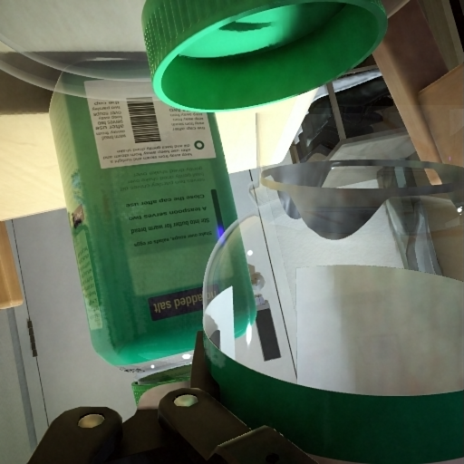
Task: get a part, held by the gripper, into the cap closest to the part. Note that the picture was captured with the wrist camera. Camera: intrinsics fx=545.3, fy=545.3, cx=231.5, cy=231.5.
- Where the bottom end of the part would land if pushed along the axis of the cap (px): [344, 31]
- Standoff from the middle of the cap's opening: 19.2 mm

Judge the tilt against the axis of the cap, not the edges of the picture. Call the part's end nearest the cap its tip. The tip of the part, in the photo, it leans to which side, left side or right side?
right
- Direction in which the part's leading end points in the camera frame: [-0.04, -0.97, -0.24]

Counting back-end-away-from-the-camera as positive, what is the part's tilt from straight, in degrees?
18 degrees

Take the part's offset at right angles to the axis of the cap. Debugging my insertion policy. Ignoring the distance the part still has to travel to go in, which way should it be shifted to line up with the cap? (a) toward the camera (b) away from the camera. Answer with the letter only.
b

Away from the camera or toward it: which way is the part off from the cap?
toward
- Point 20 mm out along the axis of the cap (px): [286, 139]
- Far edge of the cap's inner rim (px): [283, 96]
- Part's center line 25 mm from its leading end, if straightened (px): [390, 213]
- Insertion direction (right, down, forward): [-0.21, -0.97, 0.11]
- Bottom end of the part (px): [364, 108]
